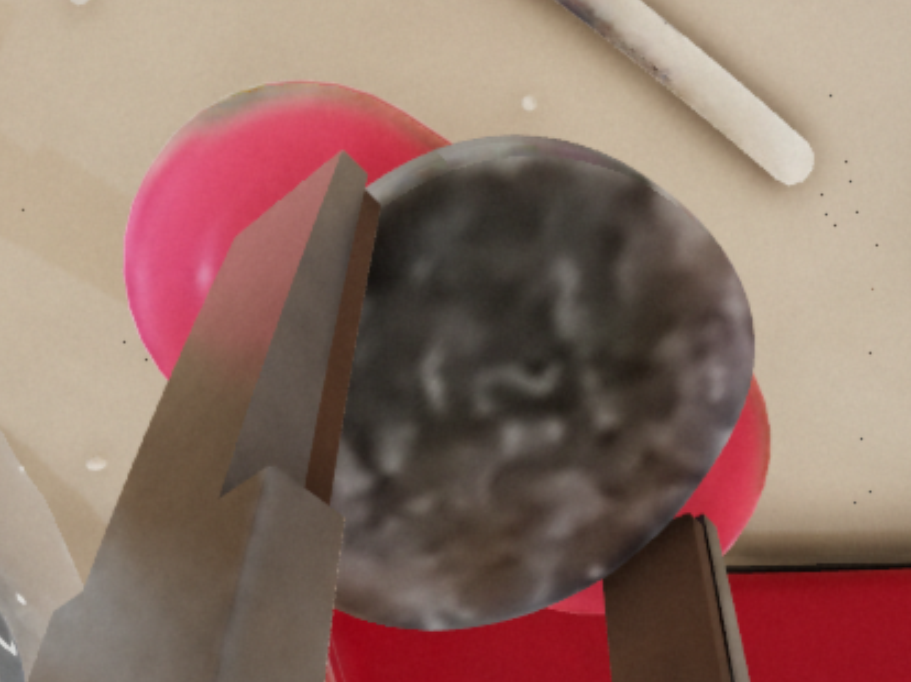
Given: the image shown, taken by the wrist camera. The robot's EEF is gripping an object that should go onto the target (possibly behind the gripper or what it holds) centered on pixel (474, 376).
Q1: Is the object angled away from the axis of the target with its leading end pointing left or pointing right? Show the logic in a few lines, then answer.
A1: Leading end at (492, 396)
10 mm back along its center line: (515, 438)
If it were straight, that would be at (508, 419)
The difference has a component of 7.6 px right
At about 8.53 px/mm, that's 7.6 / 8.53 = 0.9 mm
Its tail end leans asin(0.9 / 10) = 5° that way, so its leading end points left
Final answer: Left
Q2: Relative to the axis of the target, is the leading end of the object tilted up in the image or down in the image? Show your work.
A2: Leading end at (492, 396)
10 mm back along its center line: (515, 438)
If it were straight, that would be at (508, 419)
The difference has a component of 20.6 px down in the image
At about 8.3 px/mm, that's 20.6 / 8.3 = 2.5 mm
Its tail end leans asin(2.5 / 10) = 14° that way, so its leading end points up in the image
Final answer: Up
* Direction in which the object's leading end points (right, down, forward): [-0.31, -0.51, 0.80]
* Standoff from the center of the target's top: 10.9 mm
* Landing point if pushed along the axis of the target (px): (477, 376)
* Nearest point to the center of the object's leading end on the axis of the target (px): (488, 397)
